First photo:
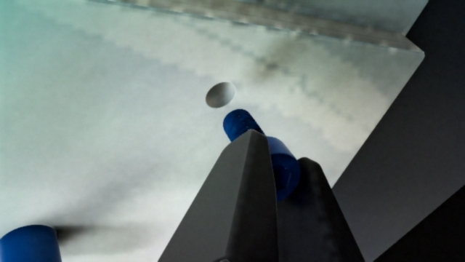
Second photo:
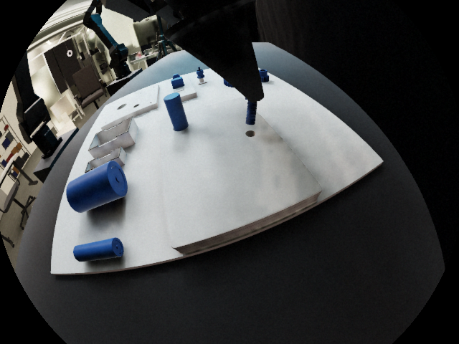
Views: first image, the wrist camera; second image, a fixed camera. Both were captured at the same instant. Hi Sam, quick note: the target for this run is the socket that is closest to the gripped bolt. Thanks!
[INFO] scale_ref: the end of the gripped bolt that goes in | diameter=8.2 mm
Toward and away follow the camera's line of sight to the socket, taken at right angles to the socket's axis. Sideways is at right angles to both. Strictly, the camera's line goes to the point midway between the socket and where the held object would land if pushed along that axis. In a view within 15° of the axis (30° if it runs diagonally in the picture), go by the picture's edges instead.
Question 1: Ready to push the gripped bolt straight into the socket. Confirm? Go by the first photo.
Not yet. Swing the gripped bolt's back end 19.8 deg away from the camera, pivoting on its leading end. Then slide it straight in.
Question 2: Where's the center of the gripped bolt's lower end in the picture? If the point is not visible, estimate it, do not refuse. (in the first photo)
[236, 121]
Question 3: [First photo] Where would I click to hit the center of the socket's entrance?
[221, 95]
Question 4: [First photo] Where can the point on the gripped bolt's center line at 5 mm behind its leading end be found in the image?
[242, 130]
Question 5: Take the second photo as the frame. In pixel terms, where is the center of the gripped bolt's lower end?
[250, 123]
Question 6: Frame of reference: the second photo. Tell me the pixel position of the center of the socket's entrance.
[250, 133]
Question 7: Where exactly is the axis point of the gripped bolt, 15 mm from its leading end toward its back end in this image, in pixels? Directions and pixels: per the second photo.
[252, 106]
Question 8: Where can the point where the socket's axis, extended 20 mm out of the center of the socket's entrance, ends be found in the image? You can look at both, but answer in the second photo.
[250, 114]
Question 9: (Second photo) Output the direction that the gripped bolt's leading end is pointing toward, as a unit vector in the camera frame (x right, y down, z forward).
[-0.06, 0.83, 0.55]
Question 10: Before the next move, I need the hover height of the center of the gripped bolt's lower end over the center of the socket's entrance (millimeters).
11.0 mm
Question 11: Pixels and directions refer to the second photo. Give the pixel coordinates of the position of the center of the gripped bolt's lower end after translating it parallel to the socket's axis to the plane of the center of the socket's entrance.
[250, 133]
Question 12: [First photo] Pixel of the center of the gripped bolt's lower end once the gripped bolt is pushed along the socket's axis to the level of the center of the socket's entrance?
[220, 96]
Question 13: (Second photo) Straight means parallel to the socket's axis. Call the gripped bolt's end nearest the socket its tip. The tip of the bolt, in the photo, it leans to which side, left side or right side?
left
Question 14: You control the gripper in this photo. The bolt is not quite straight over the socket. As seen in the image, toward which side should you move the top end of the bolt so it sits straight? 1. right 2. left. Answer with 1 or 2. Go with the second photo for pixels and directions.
2
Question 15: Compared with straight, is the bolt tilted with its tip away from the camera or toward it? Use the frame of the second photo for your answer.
It's tilted with its tip toward the camera.
